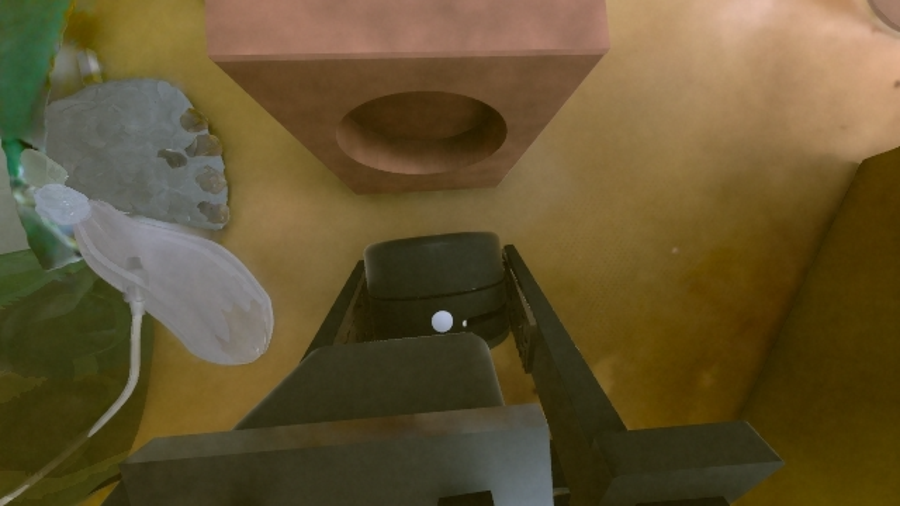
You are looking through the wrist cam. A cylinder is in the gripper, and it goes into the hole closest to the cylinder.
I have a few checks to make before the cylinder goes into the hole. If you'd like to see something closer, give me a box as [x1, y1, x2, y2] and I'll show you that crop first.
[220, 50, 580, 410]
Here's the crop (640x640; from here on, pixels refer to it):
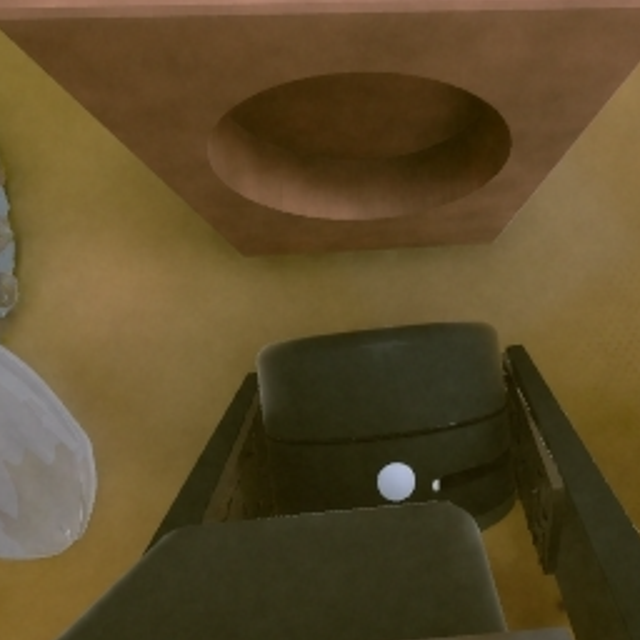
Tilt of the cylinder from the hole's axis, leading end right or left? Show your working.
Leading end at [378, 332]
30 mm back along its center line: [392, 458]
If it were straight, that would be at [387, 461]
The difference has a component of 5.3 px right
At about 4.27 px/mm, that's 5.3 / 4.27 = 1.2 mm
Its rear end leans asin(1.2 / 30) = 2° that way, so its leading end points left
So: left
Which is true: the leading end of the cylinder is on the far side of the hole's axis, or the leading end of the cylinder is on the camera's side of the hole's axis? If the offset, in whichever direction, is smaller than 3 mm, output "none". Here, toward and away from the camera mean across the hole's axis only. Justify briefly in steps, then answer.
Leading end at [378, 332], hole at [364, 168]
Gap along the axis ≈ 30.0 mm
Pushed straight in, it lands at [369, 207]
Its miss has a component of 38.9 px away from the camera
Scale that way ≈ 1.93 px/mm
Offset = 38.9 / 1.93 = 20.2 mm
So: far side
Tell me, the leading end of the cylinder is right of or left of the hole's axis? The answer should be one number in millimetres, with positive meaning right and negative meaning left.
0.4
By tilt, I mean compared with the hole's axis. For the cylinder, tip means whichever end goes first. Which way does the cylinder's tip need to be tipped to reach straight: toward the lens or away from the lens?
Away from the lens, by 4°.
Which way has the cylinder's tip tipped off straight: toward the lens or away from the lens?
Toward the lens, by 4°.
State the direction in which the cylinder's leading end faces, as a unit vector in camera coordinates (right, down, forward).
[-0.11, -0.99, -0.03]
